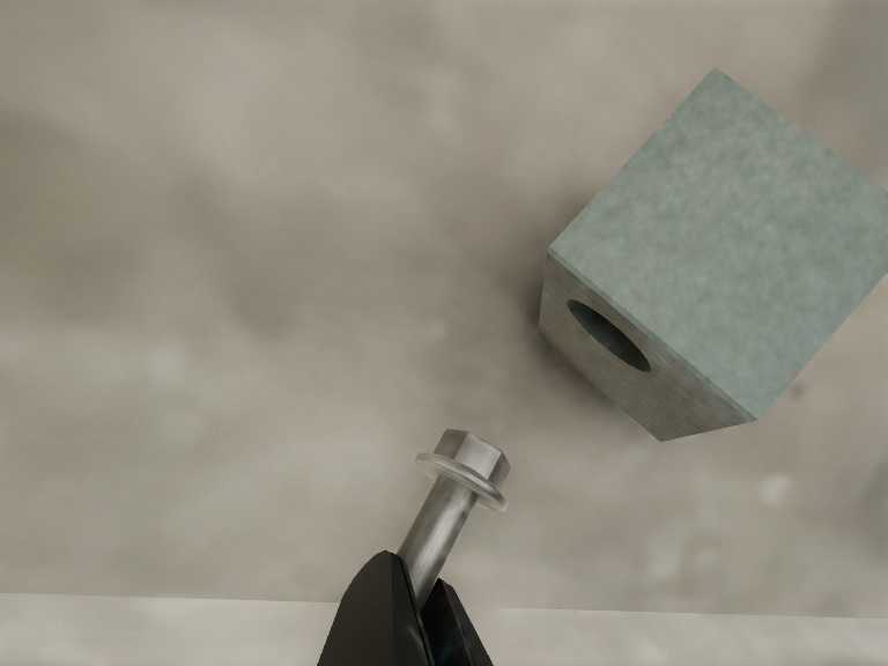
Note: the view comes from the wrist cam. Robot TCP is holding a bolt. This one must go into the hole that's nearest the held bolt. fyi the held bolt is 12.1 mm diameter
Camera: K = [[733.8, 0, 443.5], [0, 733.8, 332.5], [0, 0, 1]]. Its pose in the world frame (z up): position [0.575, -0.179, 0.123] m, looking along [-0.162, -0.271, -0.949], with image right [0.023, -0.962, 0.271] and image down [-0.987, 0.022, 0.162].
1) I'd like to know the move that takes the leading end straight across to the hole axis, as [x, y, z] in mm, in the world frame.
[-2.7, -2.8, -2.1]
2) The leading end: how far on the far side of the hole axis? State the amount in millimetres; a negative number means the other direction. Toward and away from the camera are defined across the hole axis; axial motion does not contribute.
-3.6
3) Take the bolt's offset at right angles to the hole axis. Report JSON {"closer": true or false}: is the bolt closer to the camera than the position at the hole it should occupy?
{"closer": true}
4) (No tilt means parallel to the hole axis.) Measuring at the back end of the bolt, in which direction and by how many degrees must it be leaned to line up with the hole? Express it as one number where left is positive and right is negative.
+13°
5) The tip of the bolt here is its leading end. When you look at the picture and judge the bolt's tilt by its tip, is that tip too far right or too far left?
The tip is too far left.
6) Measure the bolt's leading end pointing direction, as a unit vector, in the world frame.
[0.75, -0.58, -0.32]
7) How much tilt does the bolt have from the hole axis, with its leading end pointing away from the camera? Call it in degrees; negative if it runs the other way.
15
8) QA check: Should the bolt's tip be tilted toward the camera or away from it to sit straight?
The tip should be tilted 15° toward the camera.
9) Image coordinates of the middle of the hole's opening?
(607, 335)
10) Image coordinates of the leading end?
(479, 445)
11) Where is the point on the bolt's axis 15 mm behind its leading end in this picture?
(417, 560)
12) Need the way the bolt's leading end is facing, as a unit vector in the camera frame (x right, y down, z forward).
[0.48, -0.81, 0.34]
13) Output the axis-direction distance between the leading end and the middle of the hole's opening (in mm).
20.9 mm
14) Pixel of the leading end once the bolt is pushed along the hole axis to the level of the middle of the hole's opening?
(596, 317)
